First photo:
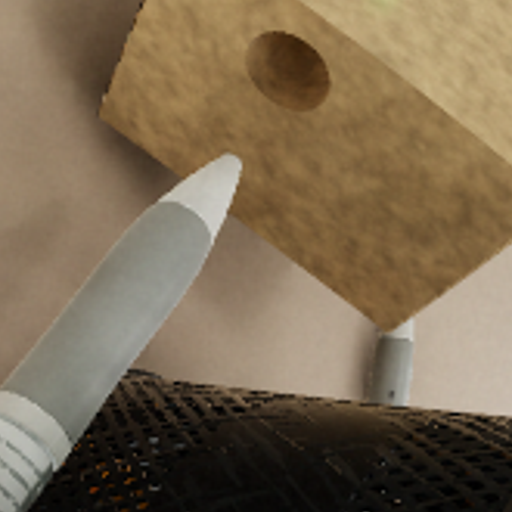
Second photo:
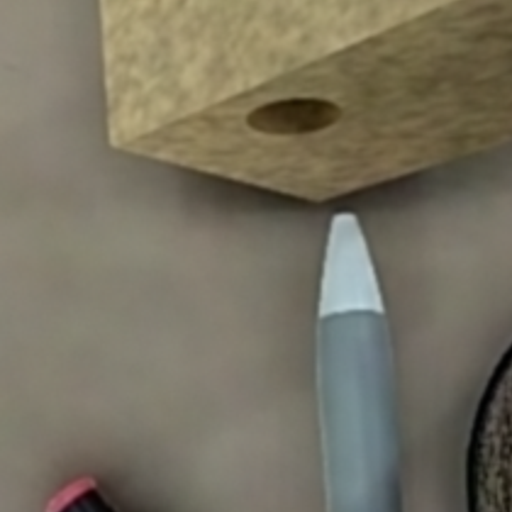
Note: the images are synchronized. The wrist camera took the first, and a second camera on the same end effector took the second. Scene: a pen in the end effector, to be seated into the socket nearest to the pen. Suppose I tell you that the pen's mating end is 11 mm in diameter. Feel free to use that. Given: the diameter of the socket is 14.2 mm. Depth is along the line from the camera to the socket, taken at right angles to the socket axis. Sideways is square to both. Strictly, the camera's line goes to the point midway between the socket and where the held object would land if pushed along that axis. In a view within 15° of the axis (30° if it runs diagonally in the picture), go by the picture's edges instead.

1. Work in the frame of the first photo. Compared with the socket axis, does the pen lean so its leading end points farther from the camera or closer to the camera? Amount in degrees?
Farther, 5°
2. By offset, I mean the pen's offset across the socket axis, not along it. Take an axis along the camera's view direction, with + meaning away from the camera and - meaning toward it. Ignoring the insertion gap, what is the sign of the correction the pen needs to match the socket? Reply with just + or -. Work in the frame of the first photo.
-
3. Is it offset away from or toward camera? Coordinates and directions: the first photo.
Away
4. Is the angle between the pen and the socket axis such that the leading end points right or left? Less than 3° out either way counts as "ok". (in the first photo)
ok
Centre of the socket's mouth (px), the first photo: (287, 72)
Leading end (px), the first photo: (232, 162)
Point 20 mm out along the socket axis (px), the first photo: (221, 151)
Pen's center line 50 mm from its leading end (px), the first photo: (32, 420)
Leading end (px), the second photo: (344, 216)
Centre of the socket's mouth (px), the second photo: (294, 117)
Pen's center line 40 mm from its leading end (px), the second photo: (362, 488)
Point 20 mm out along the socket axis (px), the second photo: (307, 250)
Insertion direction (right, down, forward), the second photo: [-0.10, -0.98, 0.15]
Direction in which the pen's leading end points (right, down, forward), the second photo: [-0.06, -0.97, 0.22]
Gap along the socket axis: 14.3 mm
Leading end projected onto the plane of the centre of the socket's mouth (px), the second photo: (334, 126)
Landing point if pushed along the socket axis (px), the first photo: (276, 107)
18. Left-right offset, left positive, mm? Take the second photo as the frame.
-5.9 mm
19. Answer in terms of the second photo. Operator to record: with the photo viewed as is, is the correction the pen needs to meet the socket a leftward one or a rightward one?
Leftward
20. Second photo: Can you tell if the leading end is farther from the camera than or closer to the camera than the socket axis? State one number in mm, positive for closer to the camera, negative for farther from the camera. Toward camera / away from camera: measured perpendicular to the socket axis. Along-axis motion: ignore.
-5.1
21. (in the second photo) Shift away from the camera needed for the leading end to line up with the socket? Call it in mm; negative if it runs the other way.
-5.1
